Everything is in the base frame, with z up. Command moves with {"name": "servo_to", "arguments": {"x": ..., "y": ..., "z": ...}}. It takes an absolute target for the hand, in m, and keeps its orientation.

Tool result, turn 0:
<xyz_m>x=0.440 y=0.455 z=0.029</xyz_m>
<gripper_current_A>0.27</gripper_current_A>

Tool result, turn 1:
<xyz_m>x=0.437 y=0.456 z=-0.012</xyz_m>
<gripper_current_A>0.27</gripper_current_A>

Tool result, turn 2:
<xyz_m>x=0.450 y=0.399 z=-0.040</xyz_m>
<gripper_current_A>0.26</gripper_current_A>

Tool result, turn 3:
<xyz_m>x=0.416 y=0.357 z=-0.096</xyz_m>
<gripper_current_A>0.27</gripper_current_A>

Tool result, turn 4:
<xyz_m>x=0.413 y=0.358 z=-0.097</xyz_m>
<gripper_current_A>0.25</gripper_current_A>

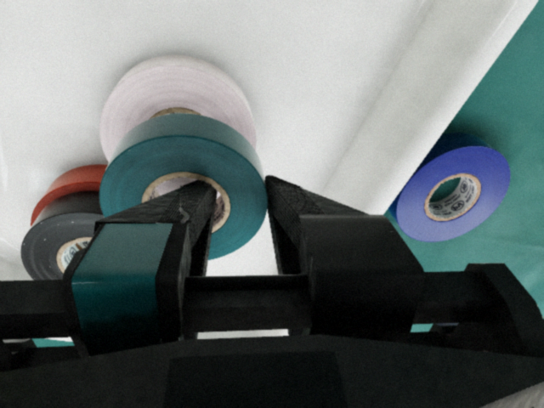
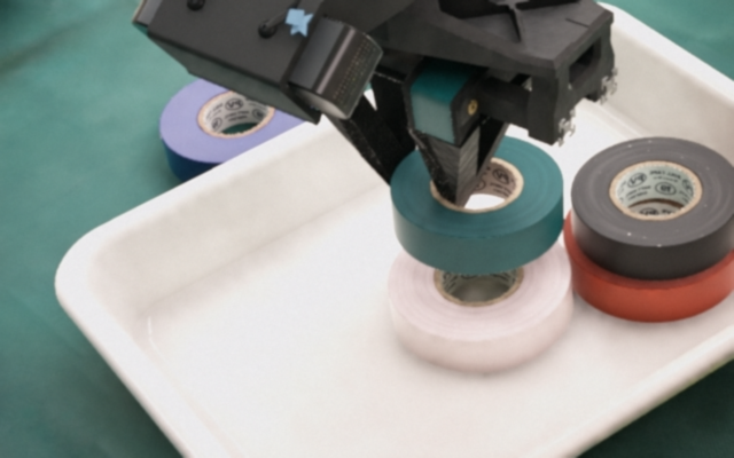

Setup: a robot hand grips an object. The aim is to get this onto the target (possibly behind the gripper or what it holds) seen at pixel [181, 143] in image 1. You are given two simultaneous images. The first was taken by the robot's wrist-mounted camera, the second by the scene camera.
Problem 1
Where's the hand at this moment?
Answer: x=0.413 y=0.358 z=-0.097

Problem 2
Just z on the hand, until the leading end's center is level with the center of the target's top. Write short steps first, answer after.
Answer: Now at x=0.413 y=0.358 z=-0.097
Move by x=0.000 y=0.000 z=-0.020
x: 0.413 + 0.000 = 0.413
y: 0.358 + 0.000 = 0.358
z: -0.097 - 0.020 = -0.117
Answer: {"name": "servo_to", "arguments": {"x": 0.413, "y": 0.358, "z": -0.117}}

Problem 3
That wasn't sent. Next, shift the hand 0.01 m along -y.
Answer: {"name": "servo_to", "arguments": {"x": 0.413, "y": 0.348, "z": -0.097}}
